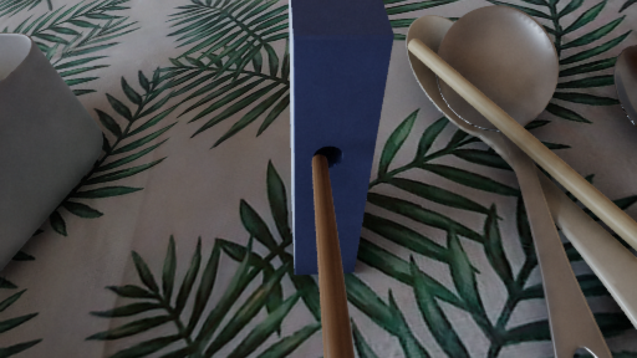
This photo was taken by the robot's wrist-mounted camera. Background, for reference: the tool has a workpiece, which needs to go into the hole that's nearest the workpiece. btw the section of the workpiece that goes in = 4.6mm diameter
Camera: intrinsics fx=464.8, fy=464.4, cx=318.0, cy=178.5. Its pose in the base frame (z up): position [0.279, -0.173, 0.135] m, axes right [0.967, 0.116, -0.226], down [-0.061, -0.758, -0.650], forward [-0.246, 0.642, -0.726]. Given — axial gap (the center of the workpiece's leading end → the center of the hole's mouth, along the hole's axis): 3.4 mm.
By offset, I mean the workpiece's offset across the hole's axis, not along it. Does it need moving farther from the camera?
Yes.
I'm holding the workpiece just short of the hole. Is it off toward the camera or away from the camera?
It's off toward the camera.
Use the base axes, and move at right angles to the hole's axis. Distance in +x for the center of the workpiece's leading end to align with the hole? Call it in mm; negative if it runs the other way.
1.7
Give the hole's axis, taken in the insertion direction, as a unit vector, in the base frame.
[-0.19, 0.98, 0.00]
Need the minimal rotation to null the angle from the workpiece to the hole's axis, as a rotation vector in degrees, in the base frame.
[0, 0, 0]
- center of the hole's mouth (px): [328, 157]
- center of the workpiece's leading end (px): [319, 157]
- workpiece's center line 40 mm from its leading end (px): [335, 318]
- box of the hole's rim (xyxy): [313, 146, 343, 167]
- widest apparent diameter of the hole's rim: 30 px
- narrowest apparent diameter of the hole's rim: 22 px
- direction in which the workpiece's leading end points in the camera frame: [-0.07, -0.74, 0.67]
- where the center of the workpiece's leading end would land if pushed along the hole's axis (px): [318, 147]
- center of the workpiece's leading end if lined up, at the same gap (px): [329, 167]
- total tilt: 0°
